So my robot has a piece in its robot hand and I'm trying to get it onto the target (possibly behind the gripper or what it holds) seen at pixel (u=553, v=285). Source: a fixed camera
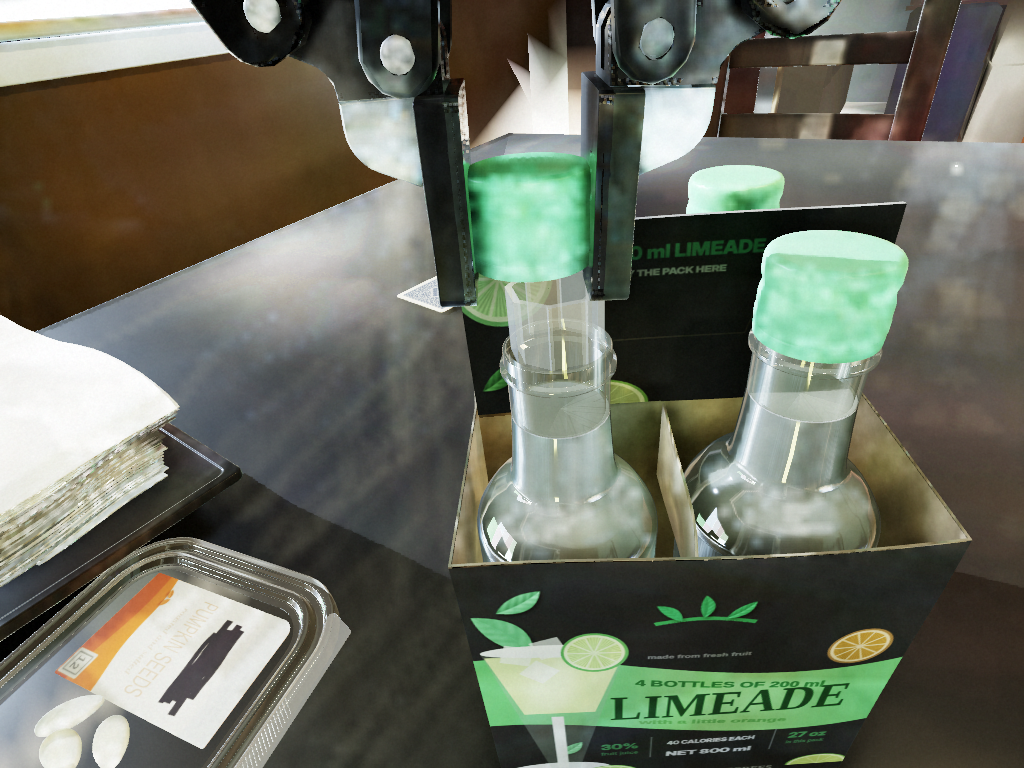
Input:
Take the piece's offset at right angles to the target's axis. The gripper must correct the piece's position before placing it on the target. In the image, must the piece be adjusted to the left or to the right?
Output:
To the right
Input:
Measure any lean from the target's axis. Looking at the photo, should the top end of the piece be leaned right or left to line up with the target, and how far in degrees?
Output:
Left, 2°
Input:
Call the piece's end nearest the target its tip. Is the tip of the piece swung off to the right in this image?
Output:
No.
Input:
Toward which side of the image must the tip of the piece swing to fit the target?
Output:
Right
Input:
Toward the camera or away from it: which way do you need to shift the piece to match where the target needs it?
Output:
Toward
